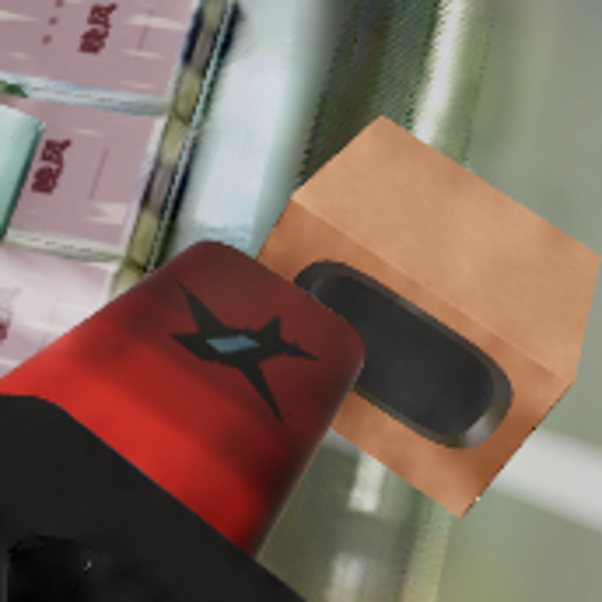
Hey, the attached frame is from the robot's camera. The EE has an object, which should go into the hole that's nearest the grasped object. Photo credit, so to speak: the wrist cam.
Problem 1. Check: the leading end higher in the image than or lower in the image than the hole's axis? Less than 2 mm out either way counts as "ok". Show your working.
Leading end at x=271, y=313, hole at x=392, y=355
Gap along the axis ≈ 14.8 mm
Pushed straight in, it lands at x=313, y=265
Its miss has a component of 77.8 px up in the image
Scale that way ≈ 7.33 px/mm
Offset = 77.8 / 7.33 = 10.6 mm
Answer: higher

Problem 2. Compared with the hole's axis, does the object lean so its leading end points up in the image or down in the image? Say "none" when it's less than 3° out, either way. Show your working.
Leading end at x=271, y=313
30 mm back along its center line: x=174, y=420
If it were straight, that would be at x=147, y=454
The difference has a component of 37.6 px up in the image
At about 10.2 px/mm, that's 37.6 / 10.2 = 3.7 mm
Its back end leans asin(3.7 / 30) = 7° that way, so its leading end points down in the image
Answer: down
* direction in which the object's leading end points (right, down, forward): [0.26, -0.20, 0.94]
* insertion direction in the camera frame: [0.35, -0.31, 0.89]
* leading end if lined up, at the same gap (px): x=358, y=413
